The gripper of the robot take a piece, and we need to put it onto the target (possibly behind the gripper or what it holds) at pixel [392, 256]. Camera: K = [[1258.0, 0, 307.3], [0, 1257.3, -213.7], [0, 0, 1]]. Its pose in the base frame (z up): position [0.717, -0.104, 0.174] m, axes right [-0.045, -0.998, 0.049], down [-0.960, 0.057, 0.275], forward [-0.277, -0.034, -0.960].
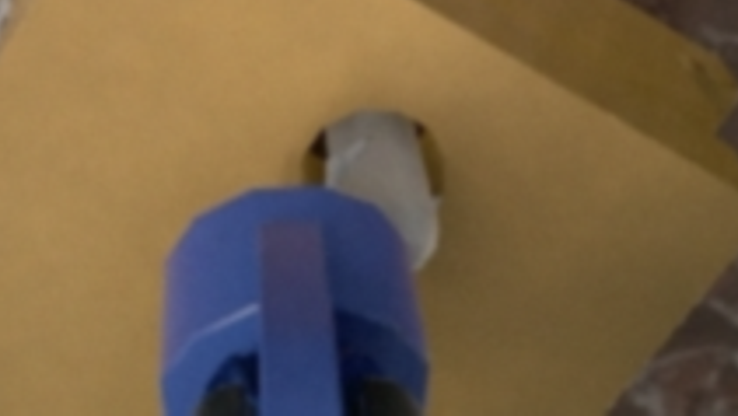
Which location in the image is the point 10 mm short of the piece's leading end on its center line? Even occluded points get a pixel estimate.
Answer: (294, 371)

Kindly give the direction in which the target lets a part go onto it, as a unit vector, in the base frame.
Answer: [0.00, 0.00, -1.00]

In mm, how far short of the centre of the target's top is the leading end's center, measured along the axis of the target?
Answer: 2.3 mm

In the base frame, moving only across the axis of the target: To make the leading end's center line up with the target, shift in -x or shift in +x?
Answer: -x

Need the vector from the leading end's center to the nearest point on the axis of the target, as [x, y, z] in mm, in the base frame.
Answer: [-1.0, -9.3, 0.0]

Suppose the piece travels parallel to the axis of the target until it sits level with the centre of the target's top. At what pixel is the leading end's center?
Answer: (287, 254)

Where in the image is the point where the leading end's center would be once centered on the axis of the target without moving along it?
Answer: (395, 273)

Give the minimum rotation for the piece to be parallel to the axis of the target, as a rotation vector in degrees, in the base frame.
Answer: [0, 12, 0]

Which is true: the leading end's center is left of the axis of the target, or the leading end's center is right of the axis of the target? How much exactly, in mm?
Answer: left, 9.2 mm

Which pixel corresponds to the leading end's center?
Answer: (288, 271)

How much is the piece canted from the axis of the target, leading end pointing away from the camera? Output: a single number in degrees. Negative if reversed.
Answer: -12

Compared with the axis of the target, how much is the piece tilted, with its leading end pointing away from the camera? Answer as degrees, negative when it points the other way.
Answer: -12

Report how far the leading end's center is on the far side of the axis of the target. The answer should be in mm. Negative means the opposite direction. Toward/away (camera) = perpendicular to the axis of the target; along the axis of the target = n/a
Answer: -1.5

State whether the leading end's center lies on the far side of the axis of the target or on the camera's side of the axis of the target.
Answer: camera's side
